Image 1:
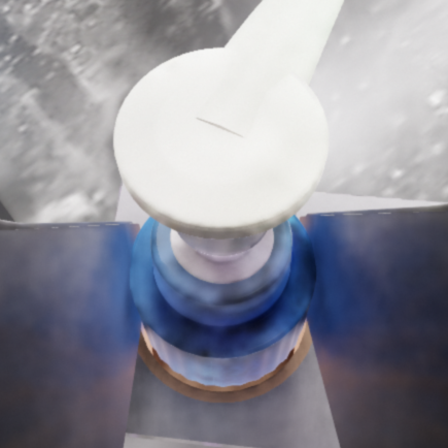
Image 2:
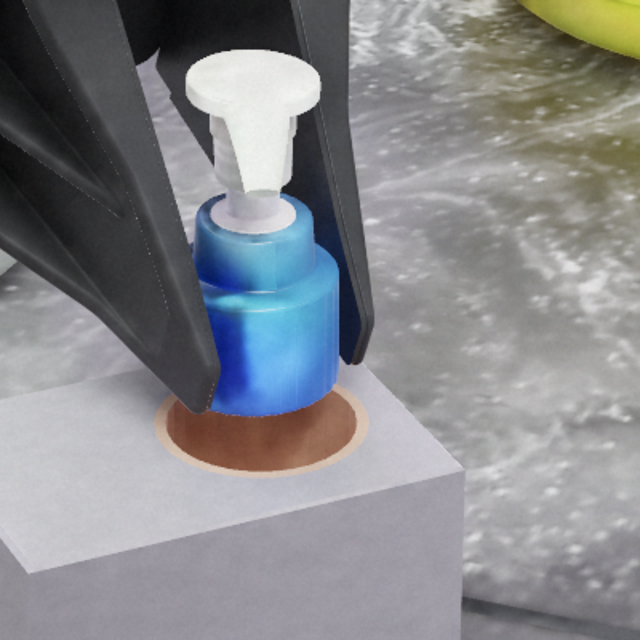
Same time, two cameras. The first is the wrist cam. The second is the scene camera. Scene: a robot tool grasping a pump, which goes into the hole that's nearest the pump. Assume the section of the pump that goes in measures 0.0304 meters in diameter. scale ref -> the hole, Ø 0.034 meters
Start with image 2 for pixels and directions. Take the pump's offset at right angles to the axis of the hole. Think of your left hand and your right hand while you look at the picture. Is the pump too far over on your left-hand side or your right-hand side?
It's too far over on the left-hand side.

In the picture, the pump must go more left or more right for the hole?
More right

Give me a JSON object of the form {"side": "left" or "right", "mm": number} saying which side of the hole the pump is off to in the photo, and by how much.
{"side": "left", "mm": 1.5}

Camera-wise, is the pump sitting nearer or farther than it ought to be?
farther

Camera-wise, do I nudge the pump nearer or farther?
nearer

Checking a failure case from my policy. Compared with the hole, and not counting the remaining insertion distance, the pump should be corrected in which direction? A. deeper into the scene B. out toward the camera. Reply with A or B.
B
